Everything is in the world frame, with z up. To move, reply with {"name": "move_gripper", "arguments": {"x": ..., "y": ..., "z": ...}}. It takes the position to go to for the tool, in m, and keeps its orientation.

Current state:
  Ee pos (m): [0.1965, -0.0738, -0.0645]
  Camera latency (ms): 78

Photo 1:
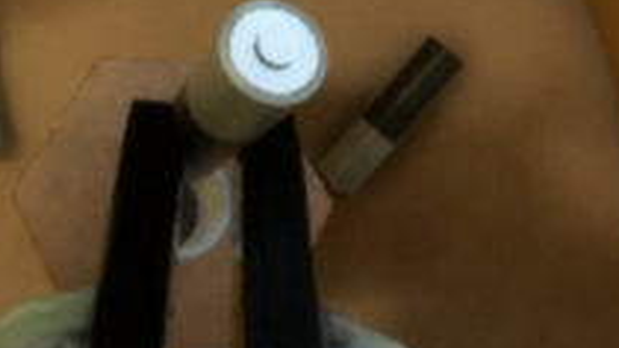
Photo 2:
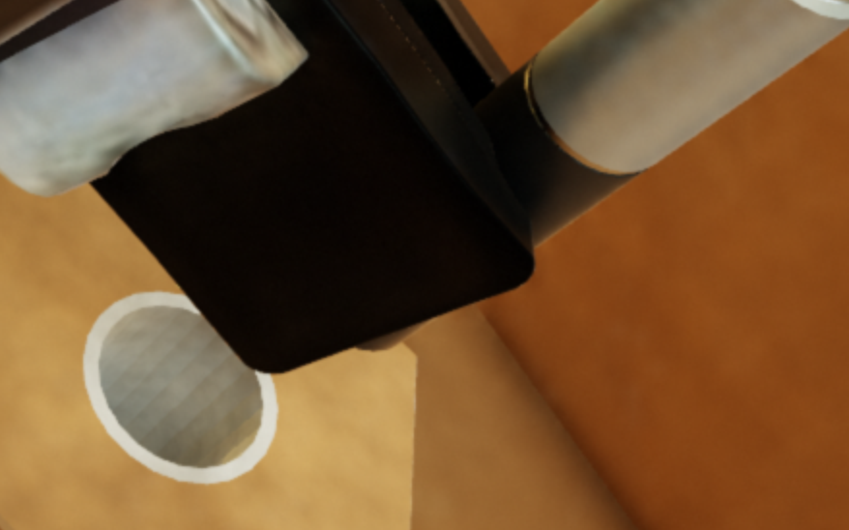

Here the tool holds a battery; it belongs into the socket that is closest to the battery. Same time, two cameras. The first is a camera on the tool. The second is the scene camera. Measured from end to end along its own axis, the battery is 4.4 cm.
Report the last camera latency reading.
78 ms

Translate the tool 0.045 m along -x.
{"name": "move_gripper", "arguments": {"x": 0.1515, "y": -0.0738, "z": -0.0645}}
